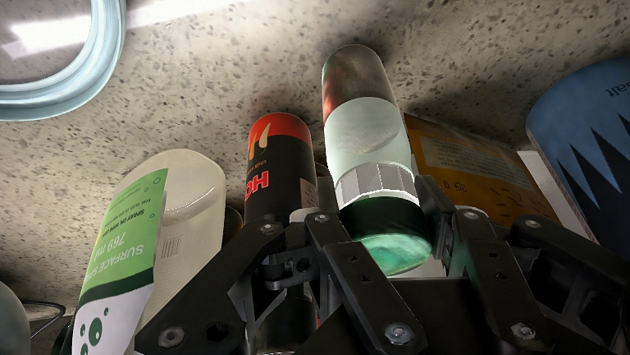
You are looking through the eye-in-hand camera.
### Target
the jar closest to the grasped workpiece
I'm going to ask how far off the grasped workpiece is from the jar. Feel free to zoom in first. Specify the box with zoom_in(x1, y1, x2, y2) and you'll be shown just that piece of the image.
zoom_in(300, 130, 460, 290)
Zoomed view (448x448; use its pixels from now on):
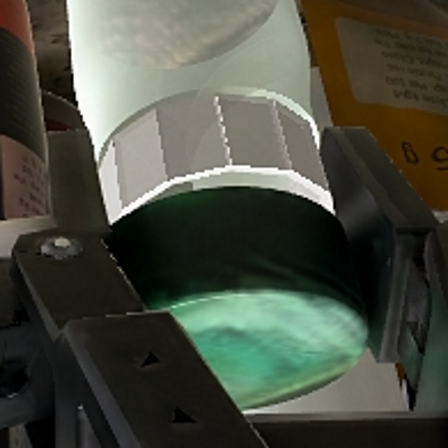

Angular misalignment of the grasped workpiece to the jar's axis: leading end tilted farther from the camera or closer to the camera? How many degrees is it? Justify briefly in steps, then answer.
If it were straight, the grasped workpiece would be seen about 59° from end-on
It's seen about 59° from end-on
Its tail end leans 59 - 59 = 0°
Final answer: 0°

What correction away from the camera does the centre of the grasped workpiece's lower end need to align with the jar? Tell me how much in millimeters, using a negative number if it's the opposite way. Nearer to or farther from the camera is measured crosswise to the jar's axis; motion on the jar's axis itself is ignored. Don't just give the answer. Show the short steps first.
Leading end at x=214, y=259, jar at x=221, y=234
Gap along the axis ≈ 2.8 mm
Pushed straight on, it lands at x=211, y=244
Its miss has a component of 8.8 px farther from the camera
Scale that way ≈ 3.35 px/mm
Offset = 8.8 / 3.35 = 2.6 mm
Final answer: -2.6

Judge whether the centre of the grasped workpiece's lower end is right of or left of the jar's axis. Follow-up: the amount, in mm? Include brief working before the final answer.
Leading end at x=214, y=259, jar at x=221, y=234
Gap along the axis ≈ 2.8 mm
Pushed straight on, it lands at x=211, y=244
Its miss has a component of 11.5 px left
Scale that way ≈ 6.36 px/mm
Offset = 11.5 / 6.36 = 1.8 mm
Final answer: 1.8 mm left

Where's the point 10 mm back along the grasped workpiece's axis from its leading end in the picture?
x=223, y=316

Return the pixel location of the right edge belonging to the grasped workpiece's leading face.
x=349, y=239

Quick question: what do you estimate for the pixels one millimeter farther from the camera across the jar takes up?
3.4

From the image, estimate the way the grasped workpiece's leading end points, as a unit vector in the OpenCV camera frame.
[-0.03, -0.78, 0.62]

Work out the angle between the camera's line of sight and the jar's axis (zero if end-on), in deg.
58

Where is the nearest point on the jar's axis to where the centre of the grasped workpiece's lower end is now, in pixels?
x=224, y=249

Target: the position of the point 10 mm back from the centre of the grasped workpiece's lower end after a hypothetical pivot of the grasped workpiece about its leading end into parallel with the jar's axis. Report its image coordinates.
x=225, y=315
